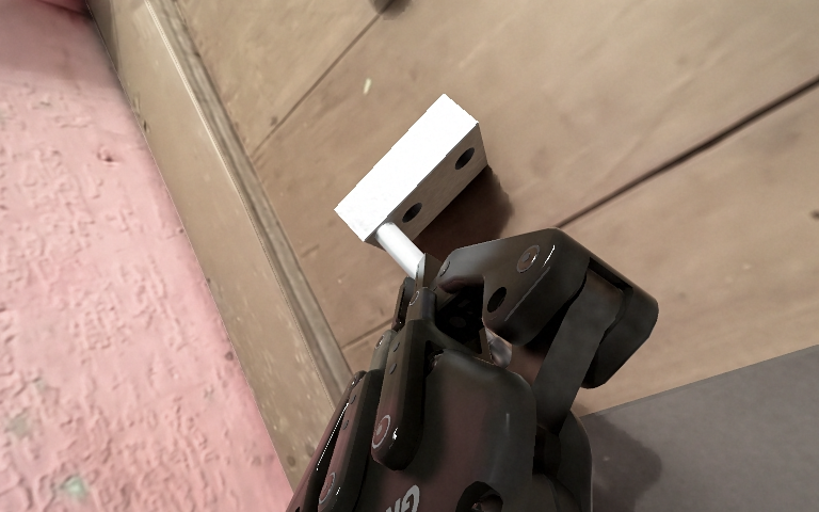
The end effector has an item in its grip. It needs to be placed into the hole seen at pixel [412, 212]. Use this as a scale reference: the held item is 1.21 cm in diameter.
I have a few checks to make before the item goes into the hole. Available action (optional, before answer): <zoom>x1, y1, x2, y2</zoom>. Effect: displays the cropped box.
<zoom>330, 160, 460, 290</zoom>
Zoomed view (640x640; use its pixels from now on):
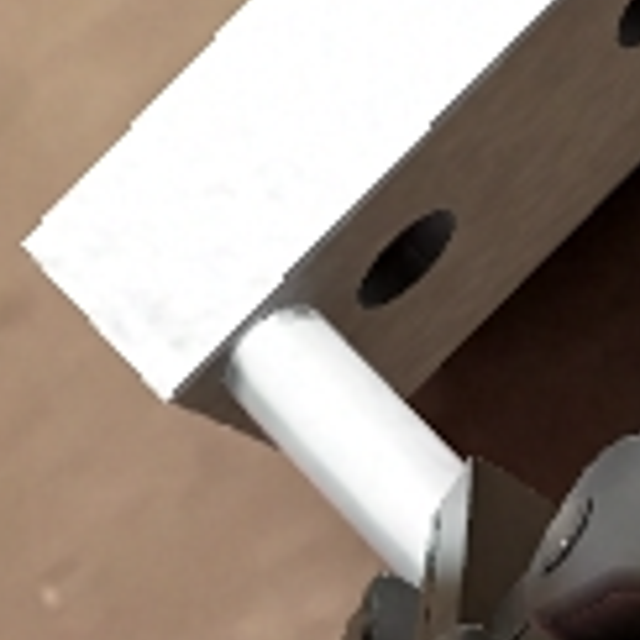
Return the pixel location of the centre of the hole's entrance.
(407, 259)
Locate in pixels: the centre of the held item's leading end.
(270, 349)
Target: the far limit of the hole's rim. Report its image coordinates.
(421, 277)
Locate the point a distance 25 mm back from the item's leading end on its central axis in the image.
(426, 514)
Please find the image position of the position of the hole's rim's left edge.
(360, 305)
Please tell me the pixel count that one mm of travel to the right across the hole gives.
9.3
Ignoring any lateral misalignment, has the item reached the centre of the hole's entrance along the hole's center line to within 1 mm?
Yes
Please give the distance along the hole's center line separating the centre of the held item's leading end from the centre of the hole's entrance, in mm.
0.6 mm
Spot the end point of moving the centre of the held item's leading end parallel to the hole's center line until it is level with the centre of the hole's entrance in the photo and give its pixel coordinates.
(266, 345)
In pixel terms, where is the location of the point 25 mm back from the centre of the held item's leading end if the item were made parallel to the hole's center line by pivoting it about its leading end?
(432, 520)
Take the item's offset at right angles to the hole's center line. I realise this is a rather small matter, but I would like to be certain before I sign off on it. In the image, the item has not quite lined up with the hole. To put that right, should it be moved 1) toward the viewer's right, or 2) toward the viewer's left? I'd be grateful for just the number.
1
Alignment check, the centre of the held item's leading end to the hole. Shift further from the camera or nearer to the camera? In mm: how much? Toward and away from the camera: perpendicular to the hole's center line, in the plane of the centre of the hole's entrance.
Further, 10.5 mm
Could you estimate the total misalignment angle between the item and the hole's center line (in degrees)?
5 degrees
